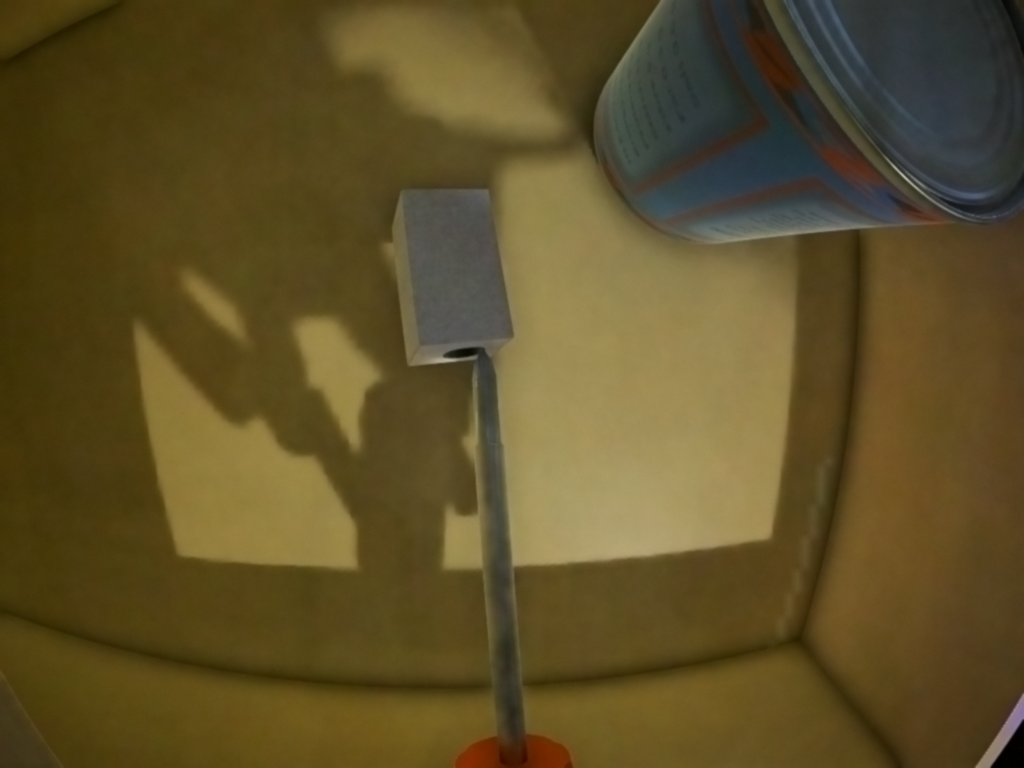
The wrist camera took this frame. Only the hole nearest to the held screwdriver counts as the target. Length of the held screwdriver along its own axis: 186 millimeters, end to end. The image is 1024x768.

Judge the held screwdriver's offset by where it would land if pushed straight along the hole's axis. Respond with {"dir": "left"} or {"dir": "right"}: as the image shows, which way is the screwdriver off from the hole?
{"dir": "right"}
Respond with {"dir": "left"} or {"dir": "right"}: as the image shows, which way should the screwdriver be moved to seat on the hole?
{"dir": "left"}
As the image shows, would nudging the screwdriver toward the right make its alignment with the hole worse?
Yes
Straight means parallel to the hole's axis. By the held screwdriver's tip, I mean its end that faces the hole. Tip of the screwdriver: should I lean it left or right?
Left.
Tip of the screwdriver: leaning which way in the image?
Right
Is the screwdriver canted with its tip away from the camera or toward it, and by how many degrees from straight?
Tip away from the camera, 2°
